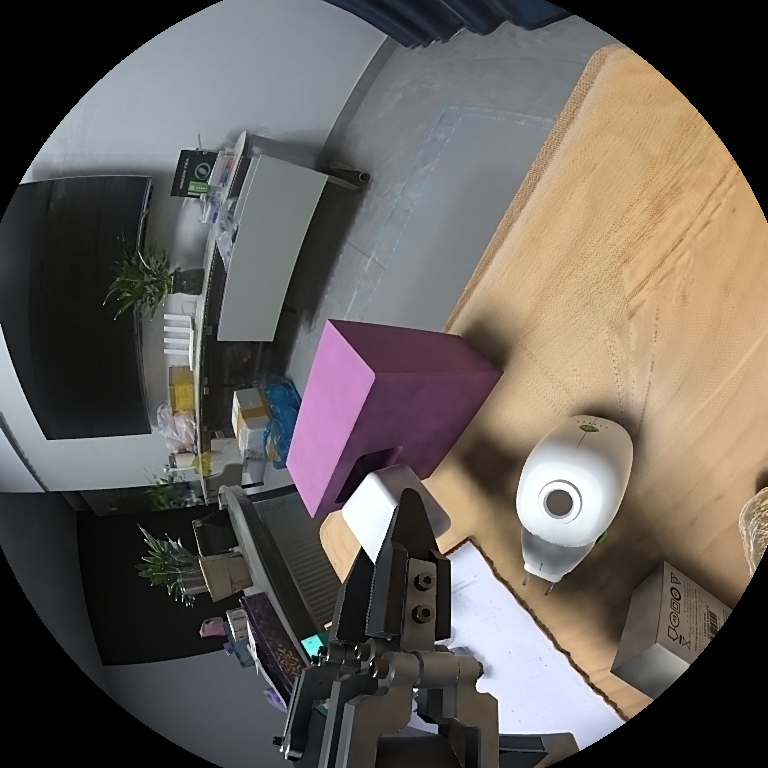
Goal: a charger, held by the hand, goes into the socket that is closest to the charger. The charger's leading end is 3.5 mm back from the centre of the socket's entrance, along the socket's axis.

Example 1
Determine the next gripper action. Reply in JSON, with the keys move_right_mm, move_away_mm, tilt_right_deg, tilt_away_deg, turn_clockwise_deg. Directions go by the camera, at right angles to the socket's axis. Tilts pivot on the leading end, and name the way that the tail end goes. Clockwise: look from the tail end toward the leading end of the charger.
{"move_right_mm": 1.5, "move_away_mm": -1.8, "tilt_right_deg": -1, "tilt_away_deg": -4, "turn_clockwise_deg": -6}
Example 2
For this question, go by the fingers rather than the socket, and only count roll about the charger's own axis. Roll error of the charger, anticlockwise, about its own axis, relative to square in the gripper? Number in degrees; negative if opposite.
-7
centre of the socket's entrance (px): (368, 476)
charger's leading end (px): (369, 485)
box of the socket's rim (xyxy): [333, 444, 405, 505]
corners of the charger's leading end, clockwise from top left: (368, 469), (402, 459), (371, 497), (338, 508)
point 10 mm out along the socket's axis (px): (379, 493)
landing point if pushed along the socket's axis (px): (366, 479)
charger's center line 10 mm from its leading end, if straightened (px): (381, 502)
